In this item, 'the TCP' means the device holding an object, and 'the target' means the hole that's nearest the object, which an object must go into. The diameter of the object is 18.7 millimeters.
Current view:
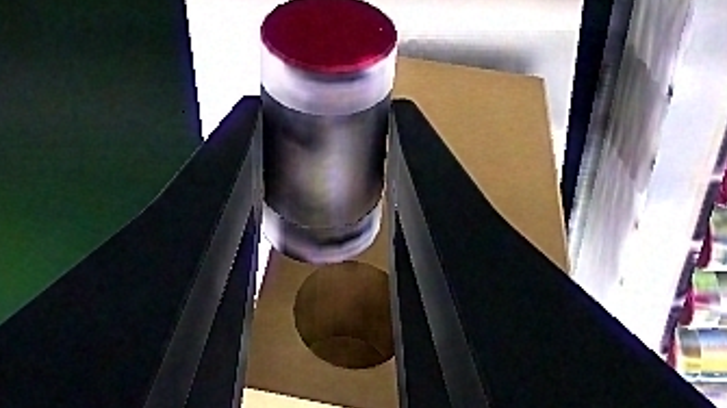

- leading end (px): (319, 215)
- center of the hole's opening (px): (352, 311)
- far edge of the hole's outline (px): (355, 260)
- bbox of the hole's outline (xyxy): [293, 260, 411, 369]
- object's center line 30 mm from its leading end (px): (327, 50)
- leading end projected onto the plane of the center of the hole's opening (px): (312, 308)
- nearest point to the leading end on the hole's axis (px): (362, 218)
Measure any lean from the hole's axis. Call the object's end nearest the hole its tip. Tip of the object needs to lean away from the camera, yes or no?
Yes
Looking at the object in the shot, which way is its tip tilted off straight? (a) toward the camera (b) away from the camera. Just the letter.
a
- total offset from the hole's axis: 6.6 mm
